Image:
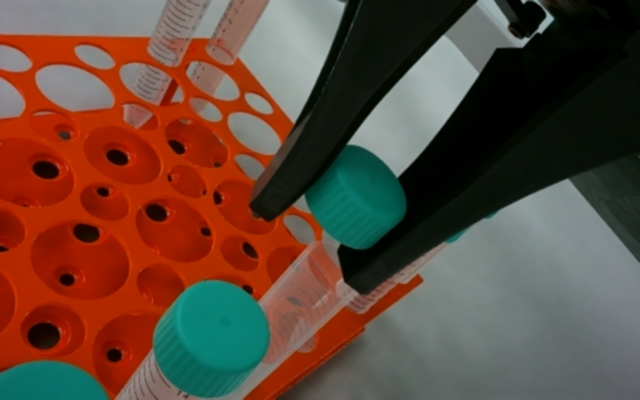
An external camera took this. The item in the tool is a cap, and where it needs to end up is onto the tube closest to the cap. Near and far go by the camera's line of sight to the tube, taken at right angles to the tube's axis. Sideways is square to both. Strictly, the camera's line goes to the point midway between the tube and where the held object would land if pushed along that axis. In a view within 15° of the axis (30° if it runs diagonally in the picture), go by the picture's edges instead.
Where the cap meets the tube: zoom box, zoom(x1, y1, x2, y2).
zoom(150, 90, 430, 370)
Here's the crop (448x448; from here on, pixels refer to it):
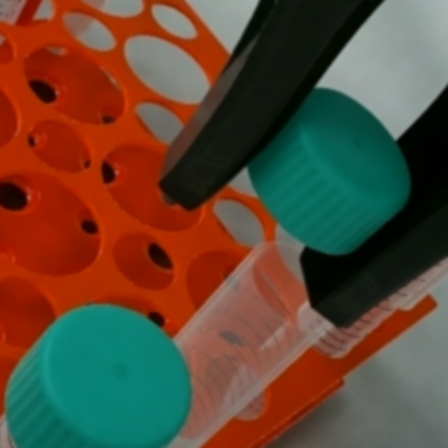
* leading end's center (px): (306, 189)
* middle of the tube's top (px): (294, 285)
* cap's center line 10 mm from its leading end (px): (354, 147)
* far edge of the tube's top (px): (316, 260)
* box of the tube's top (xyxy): [248, 241, 339, 332]
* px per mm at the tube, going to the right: 6.5
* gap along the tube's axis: 18.0 mm
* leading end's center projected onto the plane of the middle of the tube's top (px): (240, 263)
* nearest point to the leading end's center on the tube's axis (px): (364, 215)
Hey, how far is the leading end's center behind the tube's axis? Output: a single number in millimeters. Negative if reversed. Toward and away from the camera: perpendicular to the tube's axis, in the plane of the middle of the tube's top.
-5.2
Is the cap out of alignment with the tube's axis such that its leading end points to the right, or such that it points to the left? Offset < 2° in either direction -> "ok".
left
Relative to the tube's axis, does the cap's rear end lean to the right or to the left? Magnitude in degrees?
right, 6°
